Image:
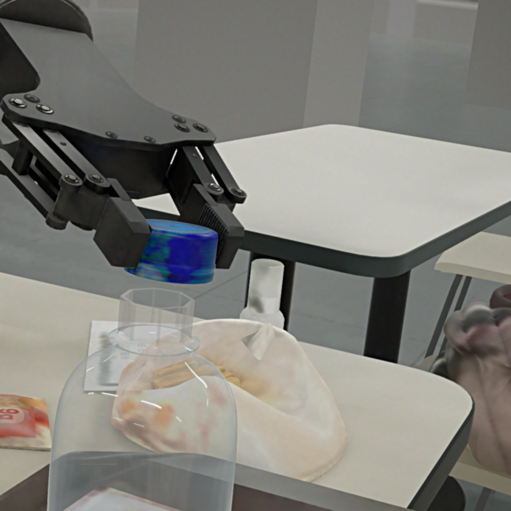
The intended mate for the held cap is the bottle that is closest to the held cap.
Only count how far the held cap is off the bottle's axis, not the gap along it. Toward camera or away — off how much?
2 mm toward the camera.
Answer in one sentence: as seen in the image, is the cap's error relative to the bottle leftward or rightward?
Its error is rightward.
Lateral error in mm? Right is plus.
3 mm
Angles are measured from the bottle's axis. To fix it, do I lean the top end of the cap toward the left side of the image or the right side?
Left side
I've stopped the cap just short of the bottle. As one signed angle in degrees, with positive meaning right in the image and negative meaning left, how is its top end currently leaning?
3°
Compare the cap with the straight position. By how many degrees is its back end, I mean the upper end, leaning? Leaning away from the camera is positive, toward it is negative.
+5°
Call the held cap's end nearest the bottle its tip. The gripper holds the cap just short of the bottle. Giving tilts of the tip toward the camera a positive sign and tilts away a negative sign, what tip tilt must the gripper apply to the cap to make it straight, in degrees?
-5°
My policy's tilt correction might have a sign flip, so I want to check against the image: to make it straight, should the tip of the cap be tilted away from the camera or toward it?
The tip should be tilted away from the camera.
